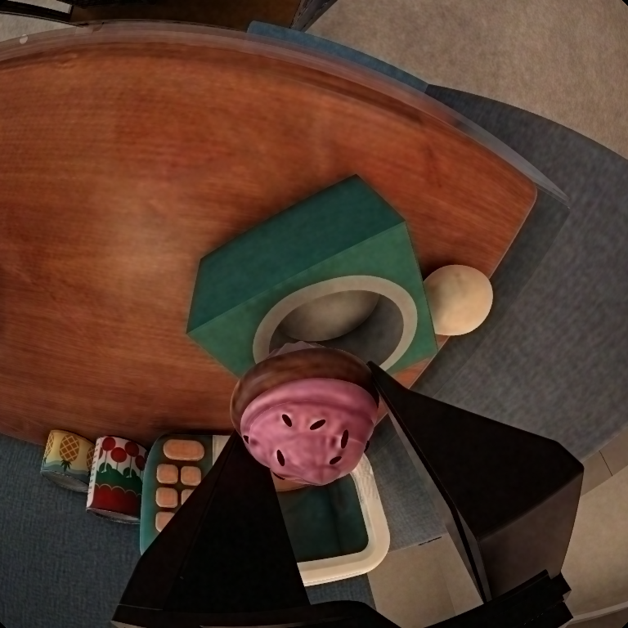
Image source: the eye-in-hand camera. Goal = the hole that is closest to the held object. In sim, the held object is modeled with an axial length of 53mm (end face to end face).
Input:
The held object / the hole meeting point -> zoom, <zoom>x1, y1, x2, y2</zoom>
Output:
<zoom>180, 190, 550, 560</zoom>
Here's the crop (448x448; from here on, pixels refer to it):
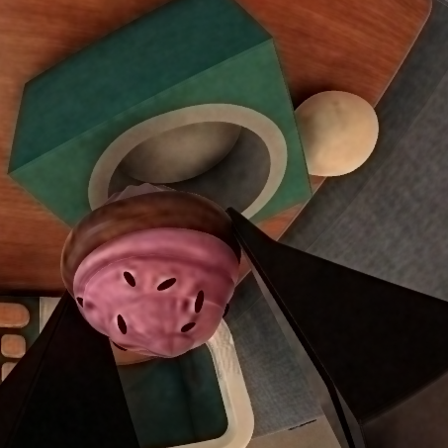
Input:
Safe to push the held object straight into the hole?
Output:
Not yet. Swing the held object's back end 11° farther from the camera, pivoting on its leading end. Shift the held object 18.7 mm right. Then push it straight in.
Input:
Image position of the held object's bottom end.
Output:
(142, 214)
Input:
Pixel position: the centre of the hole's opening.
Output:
(192, 187)
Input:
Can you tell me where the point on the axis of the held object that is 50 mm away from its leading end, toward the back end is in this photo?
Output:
(169, 344)
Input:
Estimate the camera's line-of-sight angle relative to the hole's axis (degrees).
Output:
50°
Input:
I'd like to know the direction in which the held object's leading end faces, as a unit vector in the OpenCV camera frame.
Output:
[-0.17, -0.51, 0.85]
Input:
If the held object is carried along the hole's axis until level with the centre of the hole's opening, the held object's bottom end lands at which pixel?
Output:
(140, 203)
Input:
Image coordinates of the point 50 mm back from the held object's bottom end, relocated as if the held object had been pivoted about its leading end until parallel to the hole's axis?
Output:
(172, 358)
